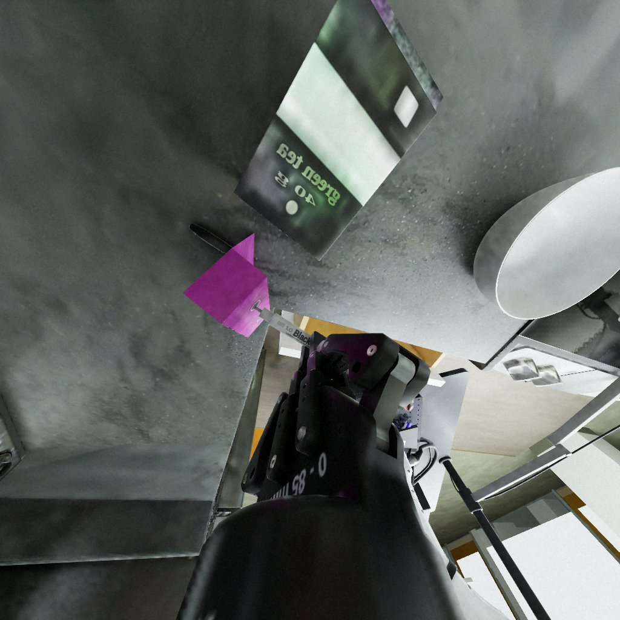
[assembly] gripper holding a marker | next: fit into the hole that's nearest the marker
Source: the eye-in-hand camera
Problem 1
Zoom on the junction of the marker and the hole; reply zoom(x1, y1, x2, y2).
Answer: zoom(220, 260, 320, 360)
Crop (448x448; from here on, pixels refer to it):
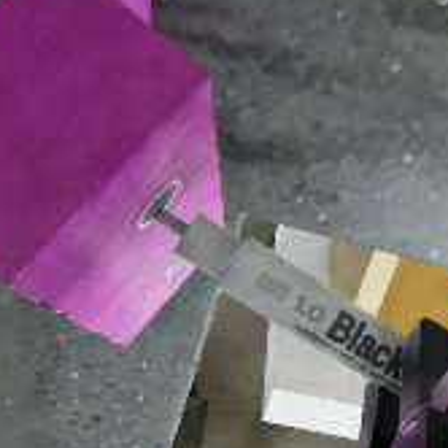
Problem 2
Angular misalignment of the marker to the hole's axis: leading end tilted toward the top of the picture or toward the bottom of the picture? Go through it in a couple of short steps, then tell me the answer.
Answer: Leading end at (155, 211)
50 mm back along its center line: (366, 345)
If it were straight, that would be at (355, 373)
The difference has a component of 28.9 px toward the top of the picture
At about 5.05 px/mm, that's 28.9 / 5.05 = 5.7 mm
Its tail end leans asin(5.7 / 50) = 7° that way, so its leading end points toward the bottom of the picture
Answer: down
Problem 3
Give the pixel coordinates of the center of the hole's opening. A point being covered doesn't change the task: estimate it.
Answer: (159, 203)
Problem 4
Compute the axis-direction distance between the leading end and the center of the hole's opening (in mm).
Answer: 2.1
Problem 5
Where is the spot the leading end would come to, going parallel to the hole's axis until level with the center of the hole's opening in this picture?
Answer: (146, 205)
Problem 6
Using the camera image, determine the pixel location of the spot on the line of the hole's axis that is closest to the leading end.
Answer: (167, 210)
